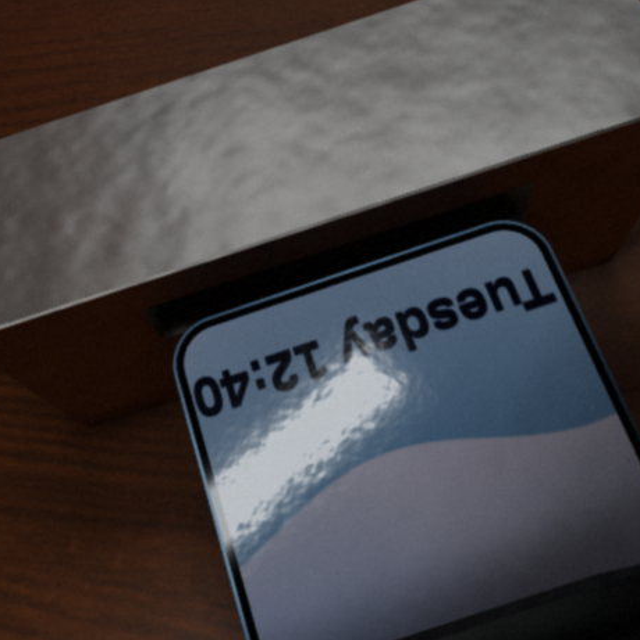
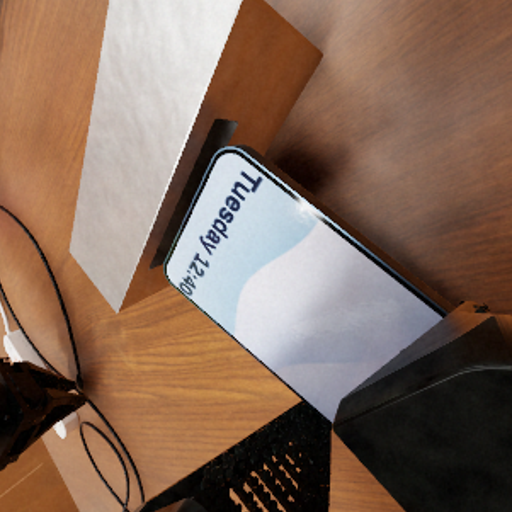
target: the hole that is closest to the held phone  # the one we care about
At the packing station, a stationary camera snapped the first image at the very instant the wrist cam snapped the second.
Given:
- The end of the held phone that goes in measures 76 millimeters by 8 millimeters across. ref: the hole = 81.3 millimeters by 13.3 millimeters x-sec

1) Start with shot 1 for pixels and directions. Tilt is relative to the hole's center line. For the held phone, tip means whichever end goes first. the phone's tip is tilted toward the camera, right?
yes
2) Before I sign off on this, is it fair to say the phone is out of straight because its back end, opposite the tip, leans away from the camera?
Yes
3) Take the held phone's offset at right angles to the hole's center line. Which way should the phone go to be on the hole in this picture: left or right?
left
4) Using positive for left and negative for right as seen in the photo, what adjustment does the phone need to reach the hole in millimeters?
+1 mm
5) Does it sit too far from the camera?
No.
